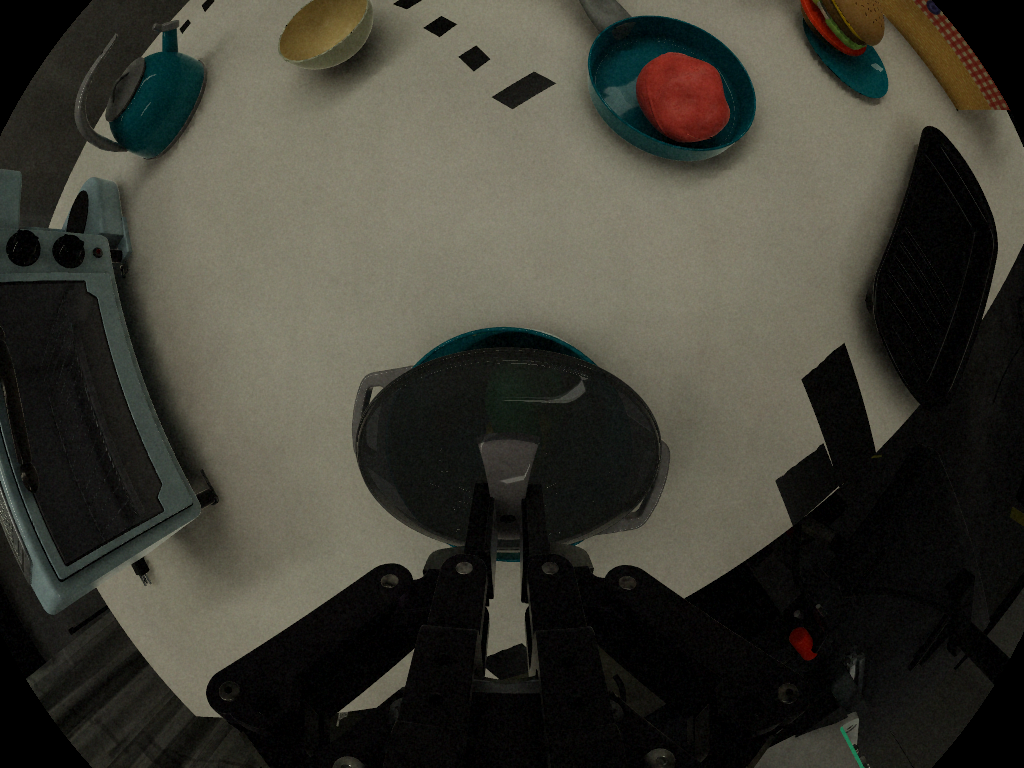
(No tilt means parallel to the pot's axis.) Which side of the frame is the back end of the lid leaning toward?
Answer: Right
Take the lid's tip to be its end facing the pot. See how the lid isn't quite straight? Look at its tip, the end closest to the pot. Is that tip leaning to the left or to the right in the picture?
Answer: Left
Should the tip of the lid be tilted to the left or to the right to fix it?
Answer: The tip should be tilted to the right.
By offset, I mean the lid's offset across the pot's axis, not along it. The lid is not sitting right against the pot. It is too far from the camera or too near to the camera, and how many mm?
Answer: Too near to the camera, by 5 mm.
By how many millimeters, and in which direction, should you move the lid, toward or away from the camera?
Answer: 5 mm away from the camera
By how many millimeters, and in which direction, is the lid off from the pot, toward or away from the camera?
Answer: 5 mm toward the camera
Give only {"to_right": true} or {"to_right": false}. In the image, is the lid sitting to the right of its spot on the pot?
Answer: {"to_right": true}
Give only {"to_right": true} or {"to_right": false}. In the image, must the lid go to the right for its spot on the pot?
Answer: {"to_right": false}
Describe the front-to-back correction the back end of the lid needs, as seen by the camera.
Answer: Leaning toward the camera
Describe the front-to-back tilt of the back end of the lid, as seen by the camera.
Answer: Leaning away from the camera
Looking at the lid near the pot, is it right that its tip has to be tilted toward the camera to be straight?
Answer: No
